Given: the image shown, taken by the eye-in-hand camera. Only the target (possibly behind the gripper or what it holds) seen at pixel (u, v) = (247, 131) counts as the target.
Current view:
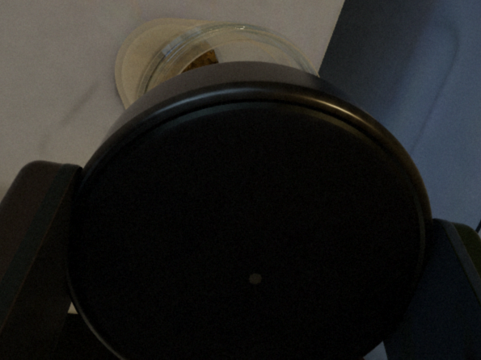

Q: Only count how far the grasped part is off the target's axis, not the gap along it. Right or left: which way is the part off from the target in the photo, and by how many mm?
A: Left, 11.6 mm

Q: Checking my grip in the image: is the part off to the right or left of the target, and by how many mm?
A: Left, 11.6 mm

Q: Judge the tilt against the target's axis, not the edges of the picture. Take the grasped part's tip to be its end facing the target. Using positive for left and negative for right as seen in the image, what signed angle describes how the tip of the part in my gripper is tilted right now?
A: -15.9°

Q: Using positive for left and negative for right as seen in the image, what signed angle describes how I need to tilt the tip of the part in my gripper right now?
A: 15.9°

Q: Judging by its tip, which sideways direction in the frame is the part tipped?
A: Right

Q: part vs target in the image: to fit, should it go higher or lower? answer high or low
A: high

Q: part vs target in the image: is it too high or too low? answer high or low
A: low

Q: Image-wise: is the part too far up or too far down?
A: Too far down

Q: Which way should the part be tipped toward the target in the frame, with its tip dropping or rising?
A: dropping

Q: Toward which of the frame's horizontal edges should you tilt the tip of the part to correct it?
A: Toward the bottom edge

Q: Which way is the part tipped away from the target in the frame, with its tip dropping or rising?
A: rising
